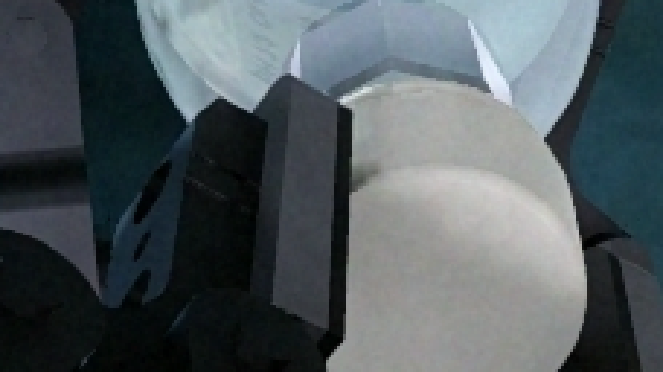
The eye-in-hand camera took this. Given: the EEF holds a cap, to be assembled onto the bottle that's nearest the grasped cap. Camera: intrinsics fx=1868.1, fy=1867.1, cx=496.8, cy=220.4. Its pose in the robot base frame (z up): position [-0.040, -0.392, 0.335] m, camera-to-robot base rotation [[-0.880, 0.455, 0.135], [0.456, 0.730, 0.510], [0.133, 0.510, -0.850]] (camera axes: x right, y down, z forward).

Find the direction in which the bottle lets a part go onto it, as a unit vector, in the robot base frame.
[0.00, 0.00, -1.00]
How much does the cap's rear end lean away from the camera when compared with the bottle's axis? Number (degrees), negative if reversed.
-1
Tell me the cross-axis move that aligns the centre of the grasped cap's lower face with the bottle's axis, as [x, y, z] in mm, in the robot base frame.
[-0.6, -3.2, 0.0]
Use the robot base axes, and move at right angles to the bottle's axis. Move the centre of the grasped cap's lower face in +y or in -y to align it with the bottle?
-y
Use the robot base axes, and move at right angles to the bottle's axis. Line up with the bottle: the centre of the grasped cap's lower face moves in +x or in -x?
-x
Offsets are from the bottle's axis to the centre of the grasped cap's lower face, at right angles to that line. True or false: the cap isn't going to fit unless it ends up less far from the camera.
True
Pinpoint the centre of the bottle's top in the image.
[404, 168]
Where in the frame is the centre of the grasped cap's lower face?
[416, 209]
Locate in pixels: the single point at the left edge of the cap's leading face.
[272, 234]
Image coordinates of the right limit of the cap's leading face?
[560, 183]
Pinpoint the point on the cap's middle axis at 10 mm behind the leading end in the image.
[424, 260]
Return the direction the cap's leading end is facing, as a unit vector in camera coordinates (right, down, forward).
[-0.11, -0.50, 0.86]
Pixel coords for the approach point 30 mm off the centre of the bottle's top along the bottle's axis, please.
[434, 332]
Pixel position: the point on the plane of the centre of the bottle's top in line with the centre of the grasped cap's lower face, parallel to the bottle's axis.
[413, 194]
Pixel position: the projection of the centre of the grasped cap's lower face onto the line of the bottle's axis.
[406, 183]
